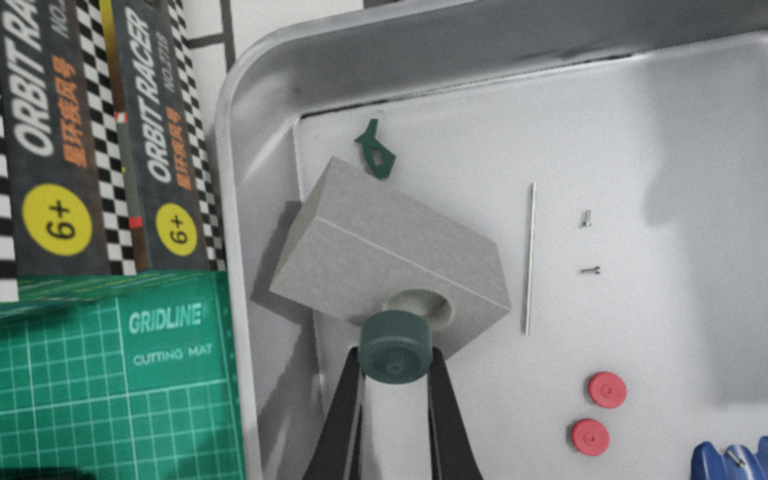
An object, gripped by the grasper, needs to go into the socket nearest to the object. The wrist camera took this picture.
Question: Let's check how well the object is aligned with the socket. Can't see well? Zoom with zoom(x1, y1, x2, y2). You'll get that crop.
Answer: zoom(310, 230, 530, 450)
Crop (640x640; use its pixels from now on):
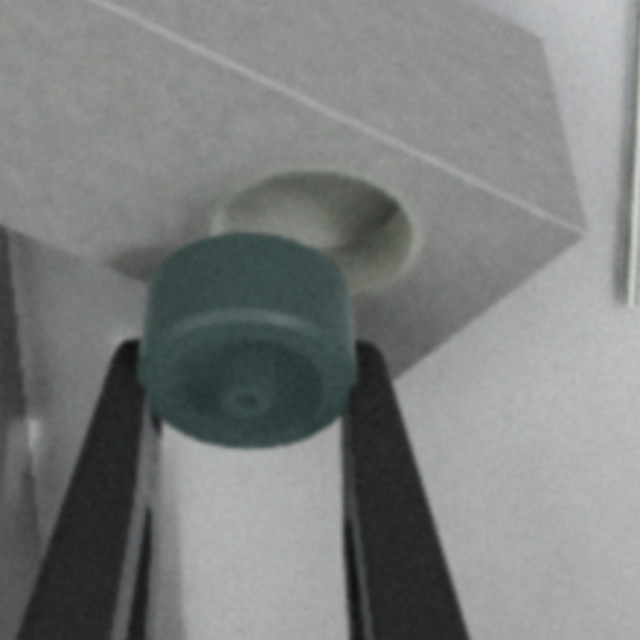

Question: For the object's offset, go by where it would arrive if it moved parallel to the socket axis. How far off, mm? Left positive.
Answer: 6.6 mm

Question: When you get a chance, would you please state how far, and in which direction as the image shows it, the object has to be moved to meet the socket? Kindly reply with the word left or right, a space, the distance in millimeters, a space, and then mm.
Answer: right 6.6 mm

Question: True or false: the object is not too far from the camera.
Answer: True

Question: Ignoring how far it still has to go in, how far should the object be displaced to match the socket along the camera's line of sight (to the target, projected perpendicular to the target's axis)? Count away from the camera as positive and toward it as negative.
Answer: +1.8 mm

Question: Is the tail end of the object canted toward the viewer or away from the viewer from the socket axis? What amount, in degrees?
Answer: 4 degrees toward

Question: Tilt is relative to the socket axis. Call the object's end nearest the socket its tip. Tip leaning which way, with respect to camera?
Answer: Away from the camera.

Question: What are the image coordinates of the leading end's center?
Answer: (248, 298)

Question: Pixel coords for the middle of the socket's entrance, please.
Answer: (310, 238)

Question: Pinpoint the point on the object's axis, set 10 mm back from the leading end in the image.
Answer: (246, 379)

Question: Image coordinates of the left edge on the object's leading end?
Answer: (145, 297)

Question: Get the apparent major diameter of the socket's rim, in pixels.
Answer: 200

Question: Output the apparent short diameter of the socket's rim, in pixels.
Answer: 128

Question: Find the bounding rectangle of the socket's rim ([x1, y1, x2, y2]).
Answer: [211, 171, 411, 299]

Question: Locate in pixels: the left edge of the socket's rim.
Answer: (210, 237)

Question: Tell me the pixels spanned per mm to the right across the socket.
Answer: 9.2

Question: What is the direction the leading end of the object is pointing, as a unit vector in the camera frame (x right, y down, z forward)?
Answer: [0.04, -0.59, 0.80]

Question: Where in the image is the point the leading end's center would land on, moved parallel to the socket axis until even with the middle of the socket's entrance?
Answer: (250, 227)
